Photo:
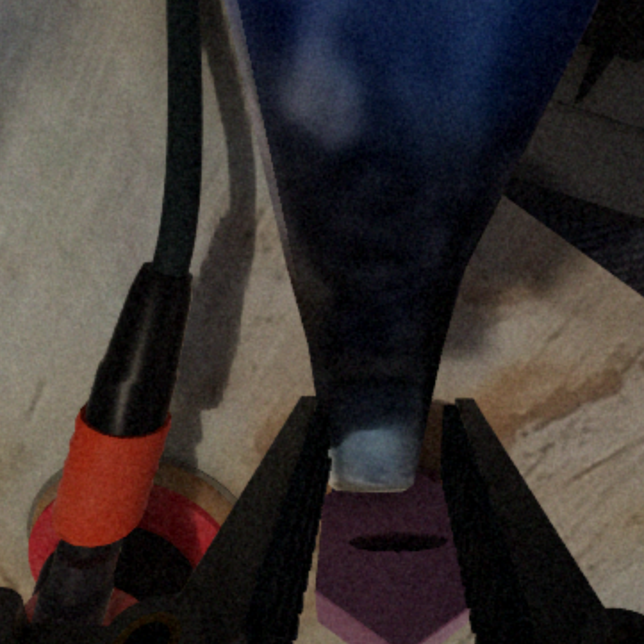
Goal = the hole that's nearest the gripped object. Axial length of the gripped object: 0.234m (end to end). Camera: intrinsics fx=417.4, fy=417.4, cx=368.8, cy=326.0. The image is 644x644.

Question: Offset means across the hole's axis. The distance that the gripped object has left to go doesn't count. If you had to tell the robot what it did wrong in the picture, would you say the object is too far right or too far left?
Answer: I'd say it's too far left.
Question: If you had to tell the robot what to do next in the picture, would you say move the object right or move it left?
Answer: I'd say move it right.
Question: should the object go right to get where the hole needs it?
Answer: yes
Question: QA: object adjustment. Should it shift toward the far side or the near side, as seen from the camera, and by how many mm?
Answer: Near side, 10 mm
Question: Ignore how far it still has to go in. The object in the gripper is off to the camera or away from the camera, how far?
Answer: Away from the camera, 10 mm.
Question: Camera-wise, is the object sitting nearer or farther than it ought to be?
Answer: farther
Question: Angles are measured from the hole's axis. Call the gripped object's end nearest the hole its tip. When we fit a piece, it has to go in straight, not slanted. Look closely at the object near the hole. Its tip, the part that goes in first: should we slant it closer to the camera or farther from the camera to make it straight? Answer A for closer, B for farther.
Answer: A
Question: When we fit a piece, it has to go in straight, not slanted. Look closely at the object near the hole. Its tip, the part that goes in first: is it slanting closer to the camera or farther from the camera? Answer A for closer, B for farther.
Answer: B
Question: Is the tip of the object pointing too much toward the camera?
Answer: No
